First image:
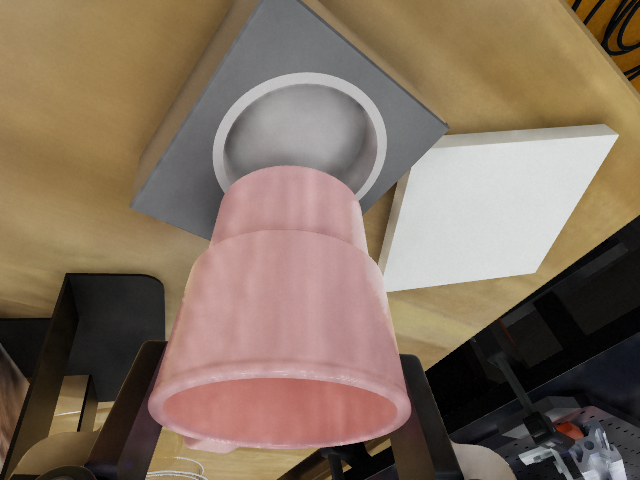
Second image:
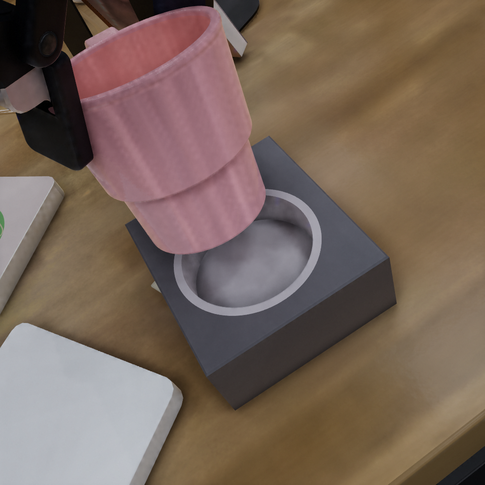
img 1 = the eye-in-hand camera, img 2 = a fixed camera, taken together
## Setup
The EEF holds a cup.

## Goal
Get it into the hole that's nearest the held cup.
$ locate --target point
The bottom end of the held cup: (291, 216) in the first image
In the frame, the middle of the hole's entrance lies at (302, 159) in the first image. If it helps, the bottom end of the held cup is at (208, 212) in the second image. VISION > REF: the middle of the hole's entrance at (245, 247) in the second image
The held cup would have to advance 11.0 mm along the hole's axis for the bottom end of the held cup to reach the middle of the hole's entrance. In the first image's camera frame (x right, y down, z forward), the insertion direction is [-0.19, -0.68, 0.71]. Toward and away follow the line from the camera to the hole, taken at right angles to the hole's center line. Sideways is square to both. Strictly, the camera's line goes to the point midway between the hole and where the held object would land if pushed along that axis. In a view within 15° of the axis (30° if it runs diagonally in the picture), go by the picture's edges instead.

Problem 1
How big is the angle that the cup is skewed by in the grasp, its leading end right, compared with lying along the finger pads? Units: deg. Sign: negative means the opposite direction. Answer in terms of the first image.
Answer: 0
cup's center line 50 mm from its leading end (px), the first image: (284, 358)
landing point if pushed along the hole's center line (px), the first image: (287, 196)
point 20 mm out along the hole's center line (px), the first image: (312, 195)
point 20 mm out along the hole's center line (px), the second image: (228, 214)
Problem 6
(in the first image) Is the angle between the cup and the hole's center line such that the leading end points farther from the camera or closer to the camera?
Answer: closer
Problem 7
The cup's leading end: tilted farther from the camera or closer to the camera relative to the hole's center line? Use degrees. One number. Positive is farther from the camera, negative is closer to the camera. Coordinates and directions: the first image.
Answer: -7
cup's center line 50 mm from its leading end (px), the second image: (149, 96)
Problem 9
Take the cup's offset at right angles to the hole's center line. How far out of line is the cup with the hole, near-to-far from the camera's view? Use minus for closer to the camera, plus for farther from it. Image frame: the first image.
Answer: +13.4 mm
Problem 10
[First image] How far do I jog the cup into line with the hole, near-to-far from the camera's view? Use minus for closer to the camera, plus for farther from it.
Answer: -13.4 mm
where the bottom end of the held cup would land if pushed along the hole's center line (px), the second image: (217, 230)
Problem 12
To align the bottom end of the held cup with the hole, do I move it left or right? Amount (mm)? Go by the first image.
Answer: right, 8.2 mm
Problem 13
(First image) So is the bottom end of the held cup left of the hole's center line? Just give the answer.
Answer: yes
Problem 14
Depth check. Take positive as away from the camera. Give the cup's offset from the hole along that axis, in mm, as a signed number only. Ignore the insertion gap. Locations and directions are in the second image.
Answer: +14.4
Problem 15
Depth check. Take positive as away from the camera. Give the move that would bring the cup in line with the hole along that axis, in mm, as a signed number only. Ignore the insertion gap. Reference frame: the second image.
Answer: -14.4
